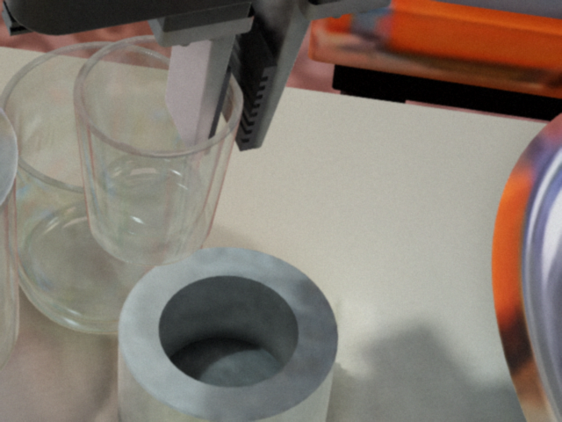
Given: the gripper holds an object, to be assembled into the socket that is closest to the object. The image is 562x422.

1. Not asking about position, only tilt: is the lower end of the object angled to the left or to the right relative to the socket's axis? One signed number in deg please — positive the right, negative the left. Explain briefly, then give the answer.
Lower end at (149,220)
50 mm back along its center line: (157,107)
If it were straight, that would be at (152,105)
The difference has a component of 5.3 px to the right
At about 3.5 px/mm, that's 5.3 / 3.5 = 1.5 mm
Its back end leans asin(1.5 / 50) = 2° that way, so its lower end points to the left
Final answer: -2

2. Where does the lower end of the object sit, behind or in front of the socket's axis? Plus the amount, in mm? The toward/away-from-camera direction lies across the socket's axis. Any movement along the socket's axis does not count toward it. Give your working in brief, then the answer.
Lower end at (149,220), socket at (228,330)
Gap along the axis ≈ 39.2 mm
Pushed straight in, it lands at (147,299)
Its miss has a component of 26.0 px away from the viewer
Scale that way ≈ 2.45 px/mm
Offset = 26.0 / 2.45 = 10.6 mm
Final answer: 10.6 mm behind
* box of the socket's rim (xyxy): [158, 275, 297, 387]
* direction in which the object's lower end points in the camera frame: [-0.10, 0.65, 0.75]
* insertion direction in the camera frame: [-0.07, 0.66, 0.75]
